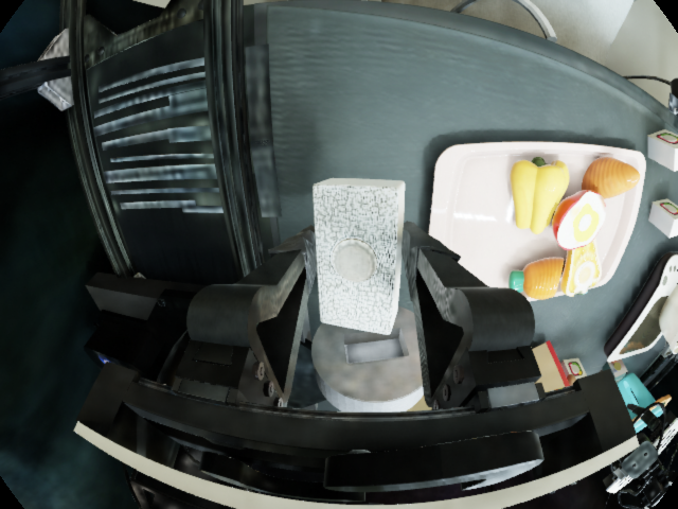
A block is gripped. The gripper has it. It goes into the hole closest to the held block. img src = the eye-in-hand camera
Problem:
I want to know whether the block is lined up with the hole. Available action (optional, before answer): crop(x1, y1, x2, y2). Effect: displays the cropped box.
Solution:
crop(180, 119, 570, 509)
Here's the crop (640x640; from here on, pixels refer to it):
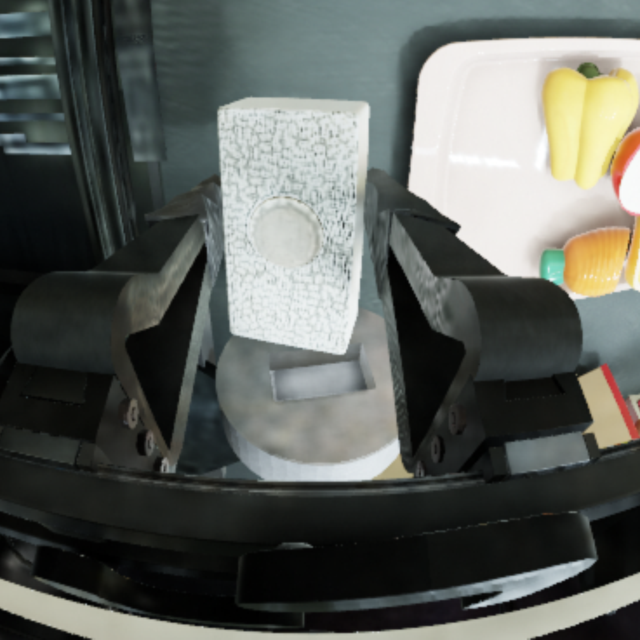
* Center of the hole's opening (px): (320, 371)
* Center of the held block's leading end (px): (295, 326)
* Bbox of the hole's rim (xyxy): [267, 342, 376, 401]
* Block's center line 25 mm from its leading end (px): (296, 256)
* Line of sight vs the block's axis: 54°
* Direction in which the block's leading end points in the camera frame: [0.02, 0.92, 0.39]
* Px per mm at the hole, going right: 2.5
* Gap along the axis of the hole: 39.6 mm
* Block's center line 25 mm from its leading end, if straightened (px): (296, 266)
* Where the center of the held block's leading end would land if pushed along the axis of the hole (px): (293, 396)

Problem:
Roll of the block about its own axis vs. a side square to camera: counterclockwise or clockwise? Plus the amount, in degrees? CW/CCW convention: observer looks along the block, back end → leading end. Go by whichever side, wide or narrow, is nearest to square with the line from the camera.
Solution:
Clockwise, 15°

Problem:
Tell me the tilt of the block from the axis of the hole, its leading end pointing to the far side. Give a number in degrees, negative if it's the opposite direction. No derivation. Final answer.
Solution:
-11

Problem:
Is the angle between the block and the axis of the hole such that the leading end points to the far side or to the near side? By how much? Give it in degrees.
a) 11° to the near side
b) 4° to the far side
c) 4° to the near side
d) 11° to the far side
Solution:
a

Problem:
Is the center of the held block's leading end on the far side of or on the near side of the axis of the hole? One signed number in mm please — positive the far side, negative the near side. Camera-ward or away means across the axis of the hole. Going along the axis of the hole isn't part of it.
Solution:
-13.3

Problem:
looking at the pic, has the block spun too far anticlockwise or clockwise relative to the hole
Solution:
clockwise

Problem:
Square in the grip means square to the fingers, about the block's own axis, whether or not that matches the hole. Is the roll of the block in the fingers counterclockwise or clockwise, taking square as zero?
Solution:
Clockwise
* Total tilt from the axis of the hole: 11°
